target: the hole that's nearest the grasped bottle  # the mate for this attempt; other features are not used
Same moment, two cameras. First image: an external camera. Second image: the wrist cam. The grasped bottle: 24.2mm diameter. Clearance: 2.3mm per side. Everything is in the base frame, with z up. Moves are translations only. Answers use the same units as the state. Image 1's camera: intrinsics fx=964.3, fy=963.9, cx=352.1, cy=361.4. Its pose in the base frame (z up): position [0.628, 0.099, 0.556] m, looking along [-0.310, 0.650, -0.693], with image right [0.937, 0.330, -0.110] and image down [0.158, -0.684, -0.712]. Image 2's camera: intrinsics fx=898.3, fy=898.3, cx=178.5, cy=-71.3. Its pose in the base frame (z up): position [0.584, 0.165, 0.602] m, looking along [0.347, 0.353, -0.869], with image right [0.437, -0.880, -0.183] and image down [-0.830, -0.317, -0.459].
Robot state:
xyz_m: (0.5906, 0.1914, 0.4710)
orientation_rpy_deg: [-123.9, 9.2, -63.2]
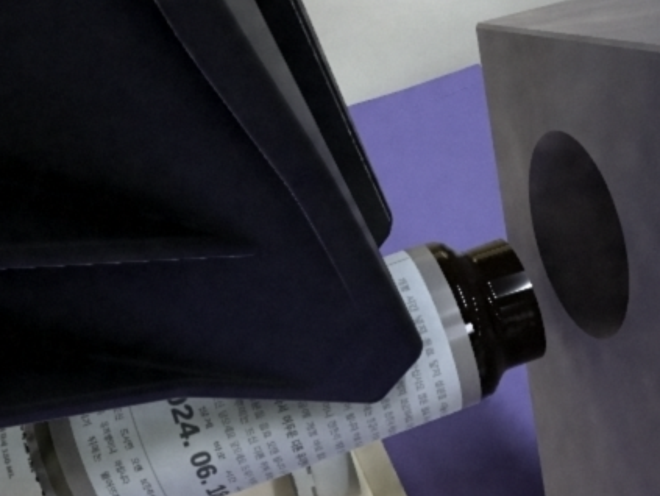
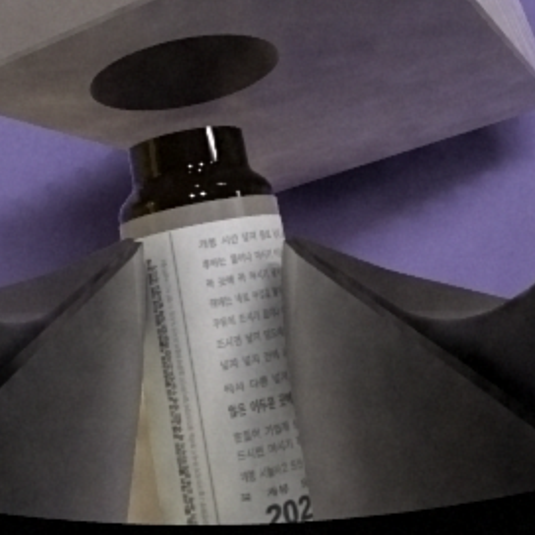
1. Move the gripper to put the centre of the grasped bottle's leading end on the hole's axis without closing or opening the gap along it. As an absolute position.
(0.5926, 0.1888, 0.4822)
